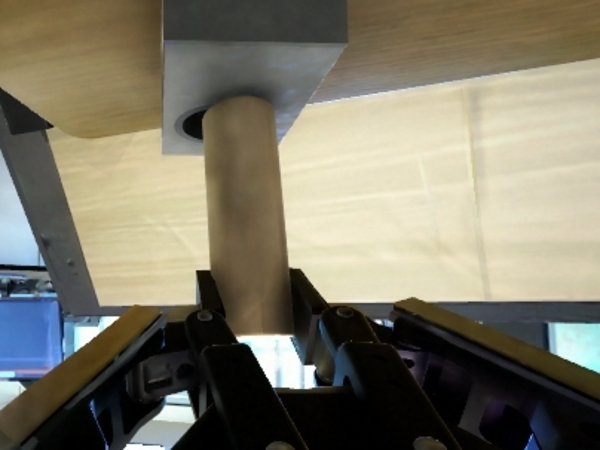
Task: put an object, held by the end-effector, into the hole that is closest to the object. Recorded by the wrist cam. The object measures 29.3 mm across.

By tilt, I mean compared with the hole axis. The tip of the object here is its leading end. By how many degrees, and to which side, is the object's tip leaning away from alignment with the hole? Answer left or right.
3 degrees, left
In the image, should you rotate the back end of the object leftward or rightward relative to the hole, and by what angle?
Leftward, 3°
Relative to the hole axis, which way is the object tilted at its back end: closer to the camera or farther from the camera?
closer
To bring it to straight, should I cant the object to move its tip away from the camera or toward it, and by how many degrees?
Tip toward the camera, 6°
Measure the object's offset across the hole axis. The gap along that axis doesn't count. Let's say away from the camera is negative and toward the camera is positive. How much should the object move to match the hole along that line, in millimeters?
-12.2 mm
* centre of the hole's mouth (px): (217, 125)
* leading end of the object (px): (238, 117)
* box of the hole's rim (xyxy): [182, 108, 252, 140]
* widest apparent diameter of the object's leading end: 73 px
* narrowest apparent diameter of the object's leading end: 41 px
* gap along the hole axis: 3.1 mm
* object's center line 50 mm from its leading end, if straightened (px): (240, 239)
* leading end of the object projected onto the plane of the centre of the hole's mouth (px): (238, 110)
